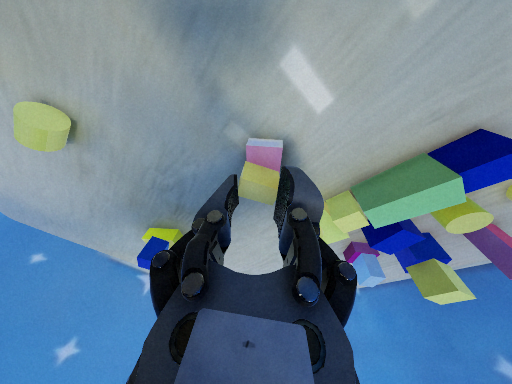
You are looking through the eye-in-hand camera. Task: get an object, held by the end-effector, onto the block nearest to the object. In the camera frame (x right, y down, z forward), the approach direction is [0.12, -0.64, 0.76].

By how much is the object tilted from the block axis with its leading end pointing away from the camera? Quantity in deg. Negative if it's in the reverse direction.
1
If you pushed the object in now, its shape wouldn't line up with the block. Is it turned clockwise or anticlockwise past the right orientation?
It's turned clockwise past it.
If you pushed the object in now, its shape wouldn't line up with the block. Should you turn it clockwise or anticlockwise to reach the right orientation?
Turn it anticlockwise.
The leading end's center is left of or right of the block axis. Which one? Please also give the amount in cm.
0.16 cm left
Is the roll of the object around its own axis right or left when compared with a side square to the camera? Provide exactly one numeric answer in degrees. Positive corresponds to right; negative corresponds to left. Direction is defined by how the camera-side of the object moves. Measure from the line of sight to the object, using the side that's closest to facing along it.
17
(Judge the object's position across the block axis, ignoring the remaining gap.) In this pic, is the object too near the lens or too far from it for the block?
Too far
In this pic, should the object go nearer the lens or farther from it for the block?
Nearer
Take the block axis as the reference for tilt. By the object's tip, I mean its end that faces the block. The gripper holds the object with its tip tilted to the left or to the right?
The tip is tilted to the left.
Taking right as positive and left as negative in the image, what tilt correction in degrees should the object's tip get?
4°
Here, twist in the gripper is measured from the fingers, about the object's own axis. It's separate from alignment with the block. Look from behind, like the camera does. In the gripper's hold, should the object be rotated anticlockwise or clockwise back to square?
It should be rotated anticlockwise by 18 degrees.
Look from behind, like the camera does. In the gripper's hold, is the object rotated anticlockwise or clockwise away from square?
It's rotated clockwise by 18 degrees.
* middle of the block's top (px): (263, 159)
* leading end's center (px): (259, 174)
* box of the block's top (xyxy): [246, 145, 283, 173]
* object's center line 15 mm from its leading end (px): (258, 184)
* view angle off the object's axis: 33°
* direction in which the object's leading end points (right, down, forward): [0.04, -0.63, 0.77]
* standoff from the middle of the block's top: 0.36 cm
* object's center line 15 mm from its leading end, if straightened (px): (257, 184)
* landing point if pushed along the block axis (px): (259, 172)
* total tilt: 4°
